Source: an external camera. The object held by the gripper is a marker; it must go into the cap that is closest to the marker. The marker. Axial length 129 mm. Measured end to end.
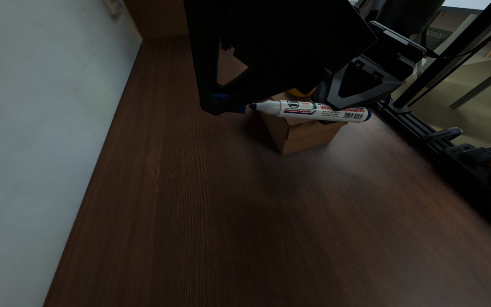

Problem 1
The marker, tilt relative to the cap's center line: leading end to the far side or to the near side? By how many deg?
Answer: Unclear from this view: somewhere between 41 degrees to the near side and 7 degrees to the near side. I'd look again from closer, or from another side.
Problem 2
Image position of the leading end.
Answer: (248, 106)
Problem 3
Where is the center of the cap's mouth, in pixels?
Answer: (245, 105)
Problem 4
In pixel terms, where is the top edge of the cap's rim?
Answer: (246, 97)
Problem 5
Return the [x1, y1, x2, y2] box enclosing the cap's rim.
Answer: [245, 97, 246, 112]
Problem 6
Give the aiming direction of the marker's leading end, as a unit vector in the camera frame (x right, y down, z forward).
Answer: [-0.98, -0.02, -0.19]
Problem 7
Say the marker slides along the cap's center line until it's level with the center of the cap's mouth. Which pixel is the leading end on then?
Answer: (245, 105)
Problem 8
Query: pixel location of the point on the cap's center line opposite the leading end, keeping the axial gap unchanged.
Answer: (248, 105)
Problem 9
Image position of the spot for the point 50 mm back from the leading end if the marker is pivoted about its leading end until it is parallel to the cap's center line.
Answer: (304, 111)
